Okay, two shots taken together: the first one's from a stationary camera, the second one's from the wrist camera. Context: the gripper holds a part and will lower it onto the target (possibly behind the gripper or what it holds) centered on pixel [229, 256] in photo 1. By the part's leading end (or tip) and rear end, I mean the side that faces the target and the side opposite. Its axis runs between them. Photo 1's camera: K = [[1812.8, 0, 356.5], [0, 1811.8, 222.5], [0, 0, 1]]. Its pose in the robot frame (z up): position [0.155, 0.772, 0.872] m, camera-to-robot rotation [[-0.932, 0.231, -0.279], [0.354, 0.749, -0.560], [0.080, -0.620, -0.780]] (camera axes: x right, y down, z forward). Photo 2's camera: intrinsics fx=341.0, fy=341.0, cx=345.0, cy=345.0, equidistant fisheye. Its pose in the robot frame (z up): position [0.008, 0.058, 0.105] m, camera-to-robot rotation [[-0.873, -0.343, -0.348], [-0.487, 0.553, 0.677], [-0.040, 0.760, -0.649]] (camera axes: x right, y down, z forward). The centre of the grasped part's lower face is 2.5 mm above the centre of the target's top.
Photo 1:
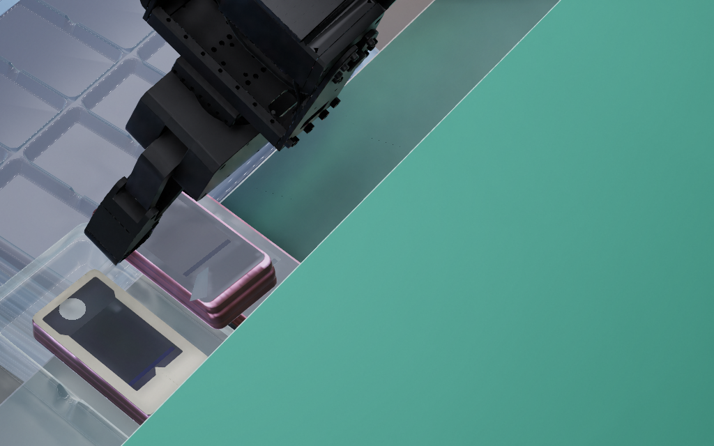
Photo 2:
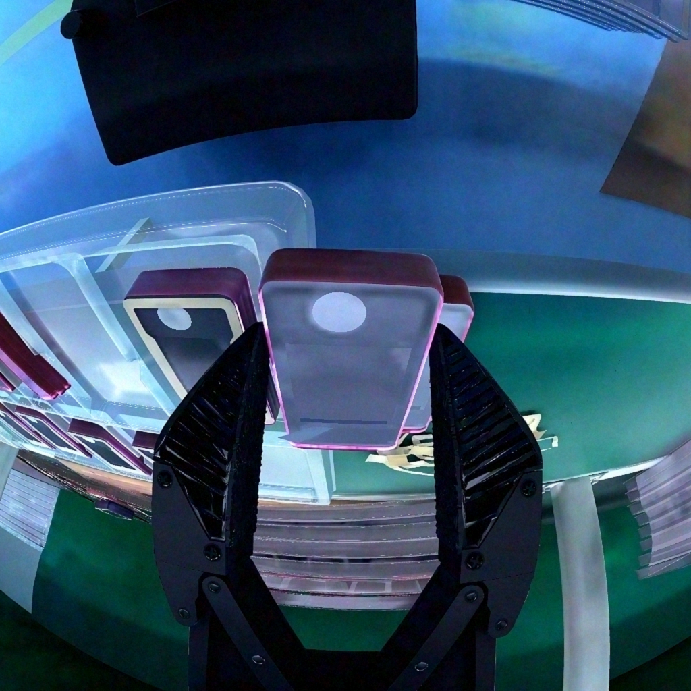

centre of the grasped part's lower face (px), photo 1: (184, 257)
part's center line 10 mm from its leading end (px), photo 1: (184, 246)
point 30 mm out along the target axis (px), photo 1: (231, 225)
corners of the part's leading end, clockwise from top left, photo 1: (88, 232), (152, 186), (281, 282), (218, 333)
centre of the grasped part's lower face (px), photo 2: (346, 363)
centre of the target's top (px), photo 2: (391, 383)
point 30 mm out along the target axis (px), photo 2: (393, 444)
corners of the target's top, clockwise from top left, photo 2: (333, 295), (482, 306), (423, 433), (332, 430)
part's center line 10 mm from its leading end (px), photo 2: (346, 383)
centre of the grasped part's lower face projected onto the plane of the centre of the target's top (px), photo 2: (346, 358)
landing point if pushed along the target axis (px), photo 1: (184, 260)
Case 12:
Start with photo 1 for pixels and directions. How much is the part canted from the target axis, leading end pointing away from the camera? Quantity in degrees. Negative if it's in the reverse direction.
-2
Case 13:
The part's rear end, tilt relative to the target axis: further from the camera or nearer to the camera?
further
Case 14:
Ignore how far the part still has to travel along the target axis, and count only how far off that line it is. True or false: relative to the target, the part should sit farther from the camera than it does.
True
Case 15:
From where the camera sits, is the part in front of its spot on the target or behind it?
in front
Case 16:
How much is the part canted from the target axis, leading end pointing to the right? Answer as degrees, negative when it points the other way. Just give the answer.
1
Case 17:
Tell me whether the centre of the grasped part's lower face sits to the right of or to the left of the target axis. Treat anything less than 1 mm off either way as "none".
left
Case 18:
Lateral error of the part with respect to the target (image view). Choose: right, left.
Left
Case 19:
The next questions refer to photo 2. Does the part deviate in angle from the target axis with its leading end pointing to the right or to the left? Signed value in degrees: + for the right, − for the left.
-1
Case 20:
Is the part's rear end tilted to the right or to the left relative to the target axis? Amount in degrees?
1° right
